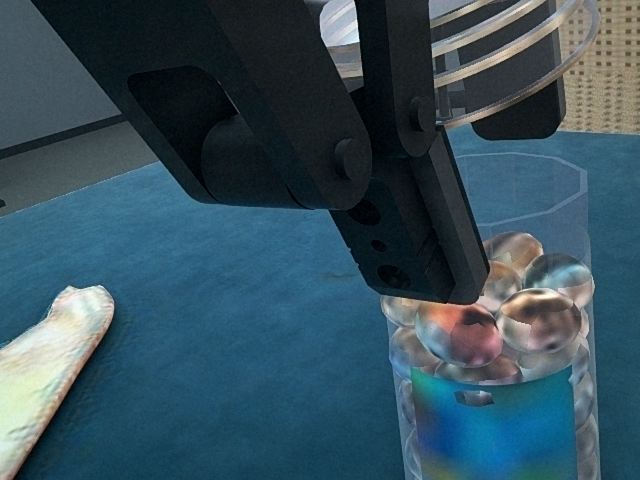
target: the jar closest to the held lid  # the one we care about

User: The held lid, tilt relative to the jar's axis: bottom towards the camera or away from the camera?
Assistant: Away
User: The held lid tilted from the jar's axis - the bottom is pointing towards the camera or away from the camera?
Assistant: Away
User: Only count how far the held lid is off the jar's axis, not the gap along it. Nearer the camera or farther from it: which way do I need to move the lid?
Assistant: Farther from it.
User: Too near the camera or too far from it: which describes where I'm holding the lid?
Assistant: Too near the camera.
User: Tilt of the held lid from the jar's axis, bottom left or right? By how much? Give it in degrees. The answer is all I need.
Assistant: Right, 10.9°
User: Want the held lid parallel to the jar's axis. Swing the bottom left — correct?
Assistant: Yes
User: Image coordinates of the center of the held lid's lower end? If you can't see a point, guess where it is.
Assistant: (448,62)
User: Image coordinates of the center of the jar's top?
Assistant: (475,184)
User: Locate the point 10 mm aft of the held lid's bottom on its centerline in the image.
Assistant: (433,14)
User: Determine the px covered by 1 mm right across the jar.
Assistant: 4.5
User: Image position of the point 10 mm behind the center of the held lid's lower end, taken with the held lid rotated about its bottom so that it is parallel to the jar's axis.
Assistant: (443,9)
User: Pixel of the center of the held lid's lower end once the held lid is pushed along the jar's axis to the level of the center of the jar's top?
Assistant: (460,203)
